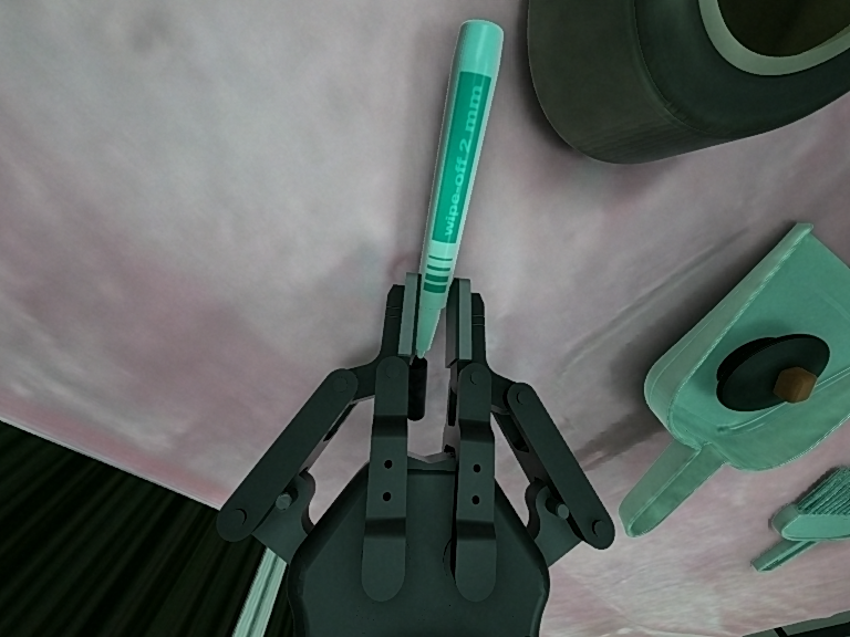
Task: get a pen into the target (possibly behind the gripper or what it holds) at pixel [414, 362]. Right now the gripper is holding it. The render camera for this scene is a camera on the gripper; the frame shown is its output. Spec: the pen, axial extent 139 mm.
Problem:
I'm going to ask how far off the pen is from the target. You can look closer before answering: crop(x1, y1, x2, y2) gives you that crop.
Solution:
crop(370, 300, 490, 420)
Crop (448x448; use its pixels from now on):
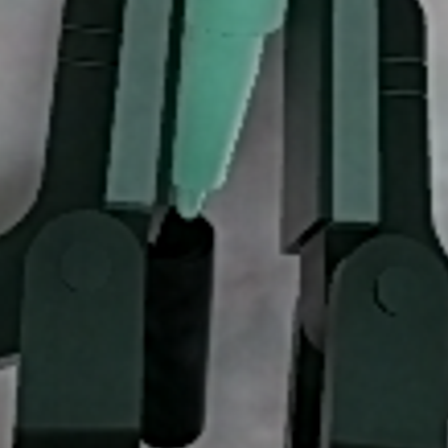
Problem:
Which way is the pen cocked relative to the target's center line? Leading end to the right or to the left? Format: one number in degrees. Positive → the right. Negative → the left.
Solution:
-8.7
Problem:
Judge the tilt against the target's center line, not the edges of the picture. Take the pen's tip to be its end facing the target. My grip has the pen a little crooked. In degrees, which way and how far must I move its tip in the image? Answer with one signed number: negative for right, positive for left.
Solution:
-8.7°
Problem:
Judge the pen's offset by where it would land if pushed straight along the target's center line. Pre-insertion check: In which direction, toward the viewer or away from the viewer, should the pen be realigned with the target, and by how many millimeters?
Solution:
Away from the viewer, 3.5 mm
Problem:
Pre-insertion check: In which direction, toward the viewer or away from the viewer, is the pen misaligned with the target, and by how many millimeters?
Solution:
Toward the viewer, 3.5 mm
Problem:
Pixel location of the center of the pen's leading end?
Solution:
(187, 214)
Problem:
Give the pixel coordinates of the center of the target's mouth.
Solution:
(165, 235)
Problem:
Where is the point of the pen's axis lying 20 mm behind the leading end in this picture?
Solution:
(207, 108)
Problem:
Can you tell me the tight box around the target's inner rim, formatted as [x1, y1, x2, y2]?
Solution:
[127, 212, 202, 259]
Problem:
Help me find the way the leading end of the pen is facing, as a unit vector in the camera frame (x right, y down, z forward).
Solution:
[-0.16, 0.85, 0.51]
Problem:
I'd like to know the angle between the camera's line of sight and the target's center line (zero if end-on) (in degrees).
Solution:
52.2 degrees
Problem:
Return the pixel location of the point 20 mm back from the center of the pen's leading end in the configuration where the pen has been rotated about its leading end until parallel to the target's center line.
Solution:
(186, 104)
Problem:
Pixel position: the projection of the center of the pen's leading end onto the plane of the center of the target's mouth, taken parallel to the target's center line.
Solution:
(187, 248)
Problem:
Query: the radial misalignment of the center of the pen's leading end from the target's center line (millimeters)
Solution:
4.9 mm
